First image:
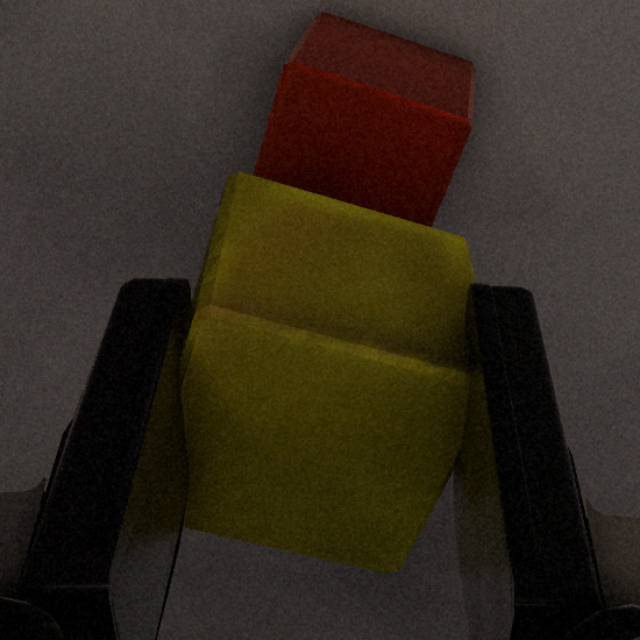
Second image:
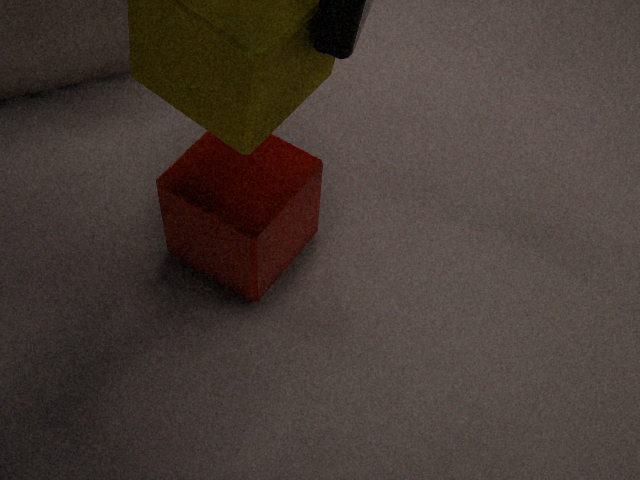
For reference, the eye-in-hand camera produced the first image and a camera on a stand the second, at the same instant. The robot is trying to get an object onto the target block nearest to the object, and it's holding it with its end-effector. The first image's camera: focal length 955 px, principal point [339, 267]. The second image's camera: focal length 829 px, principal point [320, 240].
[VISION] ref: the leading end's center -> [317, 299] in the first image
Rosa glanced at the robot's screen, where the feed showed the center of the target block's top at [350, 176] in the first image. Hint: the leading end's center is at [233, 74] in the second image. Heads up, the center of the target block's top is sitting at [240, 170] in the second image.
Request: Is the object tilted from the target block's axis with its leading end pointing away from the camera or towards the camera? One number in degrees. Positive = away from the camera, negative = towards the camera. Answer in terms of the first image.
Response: -1
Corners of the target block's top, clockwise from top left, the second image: [151, 180], [227, 107], [326, 159], [254, 240]
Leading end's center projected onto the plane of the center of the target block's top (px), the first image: [351, 190]
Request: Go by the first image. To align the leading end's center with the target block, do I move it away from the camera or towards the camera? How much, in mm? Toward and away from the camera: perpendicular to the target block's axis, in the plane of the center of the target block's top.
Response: Towards, 2 mm
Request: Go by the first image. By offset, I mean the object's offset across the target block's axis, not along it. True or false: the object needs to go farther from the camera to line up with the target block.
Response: False
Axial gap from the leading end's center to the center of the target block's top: 32 mm
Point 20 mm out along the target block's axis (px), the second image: [237, 109]
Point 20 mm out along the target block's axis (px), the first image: [330, 238]
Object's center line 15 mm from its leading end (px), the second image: [239, 21]
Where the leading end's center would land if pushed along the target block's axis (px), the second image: [237, 176]
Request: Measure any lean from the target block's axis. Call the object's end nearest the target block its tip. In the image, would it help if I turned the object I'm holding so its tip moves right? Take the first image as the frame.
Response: Yes
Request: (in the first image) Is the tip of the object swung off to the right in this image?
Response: No.
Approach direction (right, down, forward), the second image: [-0.05, 0.59, 0.81]
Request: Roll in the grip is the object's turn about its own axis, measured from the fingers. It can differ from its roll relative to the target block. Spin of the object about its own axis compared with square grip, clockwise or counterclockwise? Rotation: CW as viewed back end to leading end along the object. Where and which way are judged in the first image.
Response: Clockwise
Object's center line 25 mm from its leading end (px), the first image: [309, 438]
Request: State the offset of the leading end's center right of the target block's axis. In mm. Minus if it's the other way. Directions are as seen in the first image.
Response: 1
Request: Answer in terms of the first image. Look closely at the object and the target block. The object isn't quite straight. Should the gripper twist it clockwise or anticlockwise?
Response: anticlockwise
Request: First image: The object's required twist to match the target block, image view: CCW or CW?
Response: CCW
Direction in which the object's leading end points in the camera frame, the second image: [-0.16, 0.50, 0.85]
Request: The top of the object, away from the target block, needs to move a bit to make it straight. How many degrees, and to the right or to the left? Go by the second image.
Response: 6° to the left
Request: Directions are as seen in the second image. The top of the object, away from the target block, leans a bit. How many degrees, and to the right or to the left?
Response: 6° to the right
